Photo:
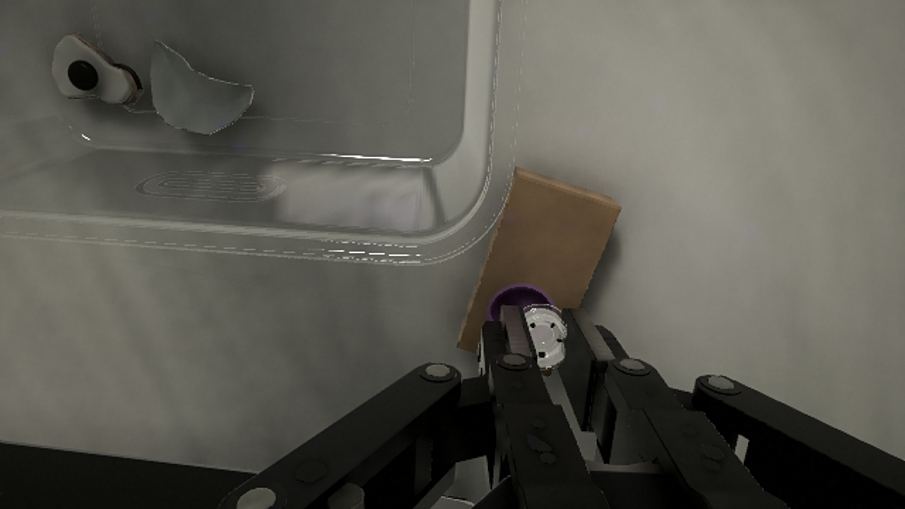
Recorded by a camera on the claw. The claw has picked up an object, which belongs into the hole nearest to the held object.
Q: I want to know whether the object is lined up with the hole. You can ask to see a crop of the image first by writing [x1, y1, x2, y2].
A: [440, 220, 630, 410]
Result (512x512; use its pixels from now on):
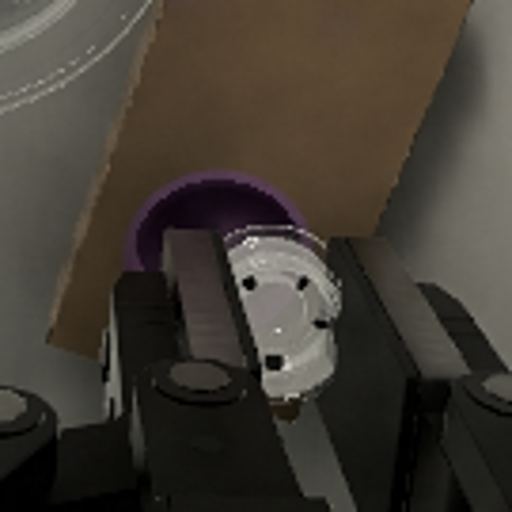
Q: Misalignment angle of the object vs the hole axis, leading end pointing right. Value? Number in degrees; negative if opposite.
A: -1
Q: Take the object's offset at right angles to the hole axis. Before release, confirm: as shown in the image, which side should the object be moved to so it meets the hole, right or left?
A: Left
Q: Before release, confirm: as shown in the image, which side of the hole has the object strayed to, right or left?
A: Right
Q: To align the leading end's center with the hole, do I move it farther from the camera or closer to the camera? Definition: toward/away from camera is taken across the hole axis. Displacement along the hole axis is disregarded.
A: closer
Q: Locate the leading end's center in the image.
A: (269, 296)
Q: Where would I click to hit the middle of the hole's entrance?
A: (217, 259)
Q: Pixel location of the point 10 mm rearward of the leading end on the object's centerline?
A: (276, 325)
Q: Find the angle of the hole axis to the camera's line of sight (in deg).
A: 25 deg
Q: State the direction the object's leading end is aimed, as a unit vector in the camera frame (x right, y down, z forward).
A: [0.09, -0.19, 0.98]
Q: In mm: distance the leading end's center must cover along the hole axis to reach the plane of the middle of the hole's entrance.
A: 1.8 mm
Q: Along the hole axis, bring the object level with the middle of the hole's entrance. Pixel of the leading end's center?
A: (268, 290)
